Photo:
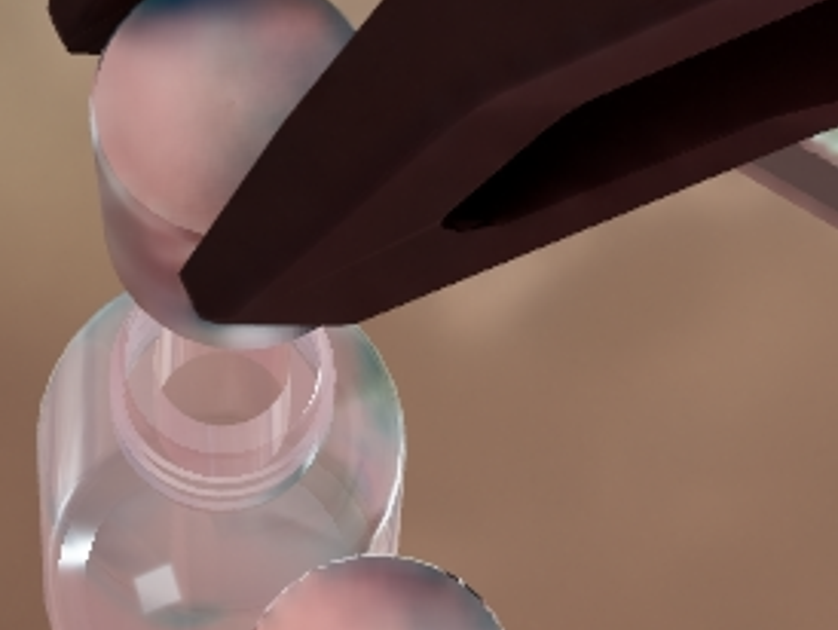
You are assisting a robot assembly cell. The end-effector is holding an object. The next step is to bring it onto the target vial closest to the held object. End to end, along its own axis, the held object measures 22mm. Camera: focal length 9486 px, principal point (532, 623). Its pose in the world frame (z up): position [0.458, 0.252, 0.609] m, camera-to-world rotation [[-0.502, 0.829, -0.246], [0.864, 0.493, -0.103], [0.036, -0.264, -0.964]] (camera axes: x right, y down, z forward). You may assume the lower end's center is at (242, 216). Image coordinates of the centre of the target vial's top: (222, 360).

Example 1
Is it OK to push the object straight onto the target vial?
No. Shift the object 1.0 mm to the left and 3.1 mm toward the viewer. Then slide it straight on.
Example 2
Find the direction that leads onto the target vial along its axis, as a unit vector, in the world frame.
[0.00, 0.00, -1.00]
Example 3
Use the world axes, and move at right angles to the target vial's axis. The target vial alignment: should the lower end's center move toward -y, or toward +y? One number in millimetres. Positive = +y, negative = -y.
0.6
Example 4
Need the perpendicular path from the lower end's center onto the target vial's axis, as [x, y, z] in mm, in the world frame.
[3.2, 0.6, 0.0]
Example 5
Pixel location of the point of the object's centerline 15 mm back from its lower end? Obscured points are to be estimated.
(237, 138)
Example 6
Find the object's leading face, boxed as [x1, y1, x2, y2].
[104, 85, 380, 349]
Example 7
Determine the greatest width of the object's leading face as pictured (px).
279 px
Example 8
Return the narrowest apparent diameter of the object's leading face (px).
263 px
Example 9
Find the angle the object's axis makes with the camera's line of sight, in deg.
18°
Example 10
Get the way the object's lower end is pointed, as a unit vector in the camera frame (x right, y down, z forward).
[-0.01, 0.26, 0.97]
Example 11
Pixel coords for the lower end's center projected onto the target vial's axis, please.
(224, 265)
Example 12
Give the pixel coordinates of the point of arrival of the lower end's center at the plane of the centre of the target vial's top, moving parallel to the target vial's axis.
(240, 313)
